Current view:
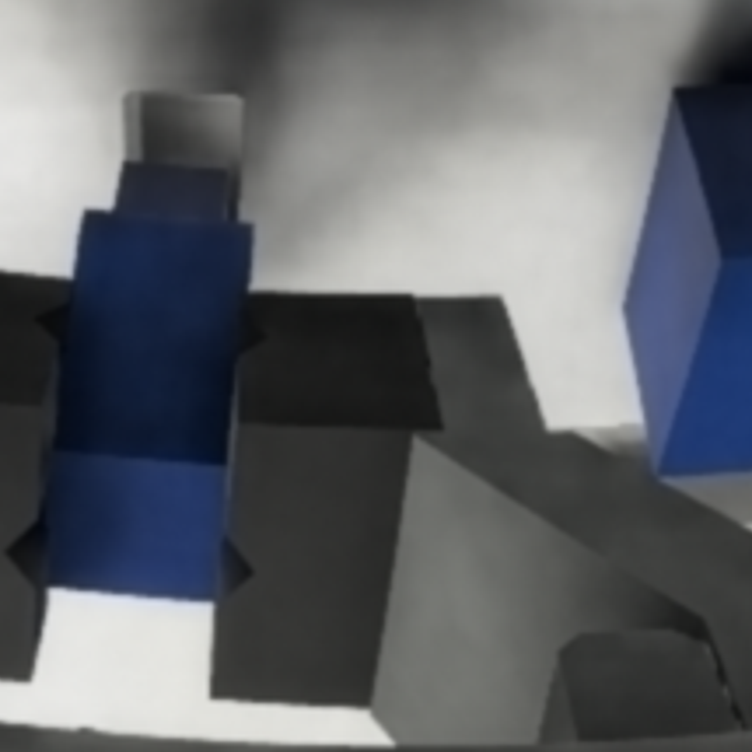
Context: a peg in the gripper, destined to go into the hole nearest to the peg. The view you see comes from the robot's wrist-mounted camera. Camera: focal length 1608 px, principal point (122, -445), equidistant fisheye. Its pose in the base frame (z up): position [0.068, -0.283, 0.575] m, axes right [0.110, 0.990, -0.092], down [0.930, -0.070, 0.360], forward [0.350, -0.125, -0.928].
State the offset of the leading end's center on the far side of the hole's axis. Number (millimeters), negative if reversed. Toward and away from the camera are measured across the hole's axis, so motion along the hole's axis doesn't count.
+2.5
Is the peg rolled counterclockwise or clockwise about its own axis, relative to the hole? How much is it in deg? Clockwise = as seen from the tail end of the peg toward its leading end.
4° clockwise
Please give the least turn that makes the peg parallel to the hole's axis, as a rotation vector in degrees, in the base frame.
[2, 16, 0]
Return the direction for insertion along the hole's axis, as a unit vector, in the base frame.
[0.00, 0.00, -1.00]
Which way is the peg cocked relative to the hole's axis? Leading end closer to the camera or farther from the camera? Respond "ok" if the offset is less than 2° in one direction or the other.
farther
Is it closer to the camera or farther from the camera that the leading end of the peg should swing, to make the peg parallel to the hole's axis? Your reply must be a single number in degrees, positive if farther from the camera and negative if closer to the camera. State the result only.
-16
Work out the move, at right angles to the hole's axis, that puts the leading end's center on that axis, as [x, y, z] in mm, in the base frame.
[-2.4, 1.1, 0.0]
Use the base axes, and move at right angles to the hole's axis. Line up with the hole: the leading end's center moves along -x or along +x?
-x
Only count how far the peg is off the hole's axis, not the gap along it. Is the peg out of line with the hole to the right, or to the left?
left
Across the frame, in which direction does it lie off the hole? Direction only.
left
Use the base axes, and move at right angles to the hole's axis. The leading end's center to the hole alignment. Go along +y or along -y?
+y
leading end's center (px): (165, 288)
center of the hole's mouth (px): (183, 203)
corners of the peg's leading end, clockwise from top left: (122, 160), (229, 169), (204, 404), (104, 395)
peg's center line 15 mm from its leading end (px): (148, 419)
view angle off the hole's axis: 44°
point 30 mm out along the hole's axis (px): (147, 578)
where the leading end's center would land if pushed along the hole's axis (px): (171, 228)
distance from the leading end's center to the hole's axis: 2.6 mm
